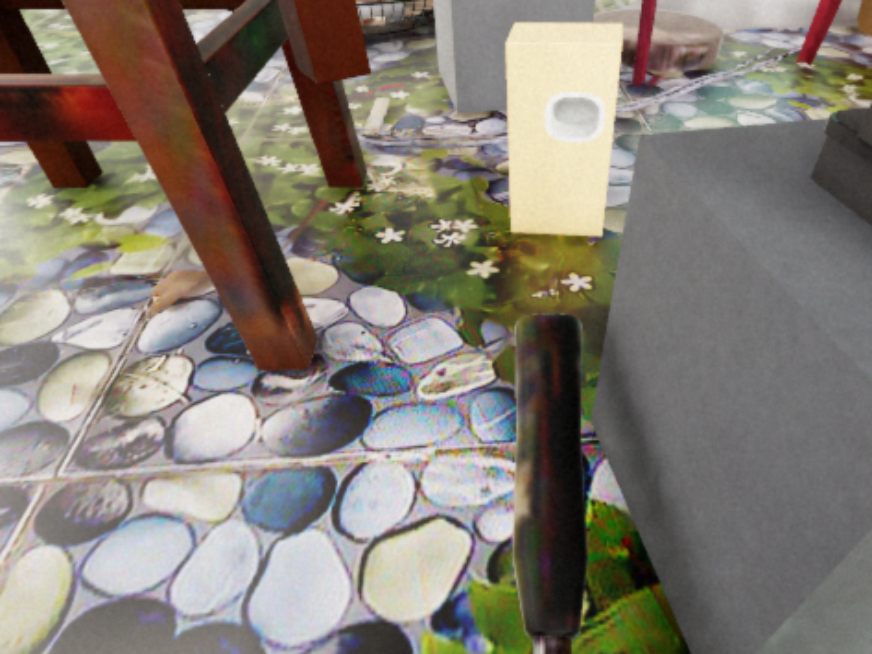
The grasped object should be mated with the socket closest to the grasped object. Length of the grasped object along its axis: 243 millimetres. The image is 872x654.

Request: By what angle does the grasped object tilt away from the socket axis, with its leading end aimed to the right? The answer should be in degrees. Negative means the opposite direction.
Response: -6
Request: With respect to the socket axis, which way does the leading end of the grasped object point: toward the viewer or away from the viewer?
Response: Toward
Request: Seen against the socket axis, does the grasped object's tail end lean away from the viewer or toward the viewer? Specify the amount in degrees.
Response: Away, 13°
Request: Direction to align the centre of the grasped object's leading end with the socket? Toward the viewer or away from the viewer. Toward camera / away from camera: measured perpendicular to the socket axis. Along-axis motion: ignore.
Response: Toward
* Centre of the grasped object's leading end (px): [548, 326]
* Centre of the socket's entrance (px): [574, 118]
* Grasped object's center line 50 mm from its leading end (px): [548, 427]
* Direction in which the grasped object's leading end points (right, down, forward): [0.03, -0.87, 0.49]
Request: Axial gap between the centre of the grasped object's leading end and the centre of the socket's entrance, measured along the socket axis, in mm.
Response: Unclear from this far: roughly 174 to 216 mm. A closer look would settle it.
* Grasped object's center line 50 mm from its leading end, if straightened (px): [537, 410]
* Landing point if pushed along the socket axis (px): [574, 140]
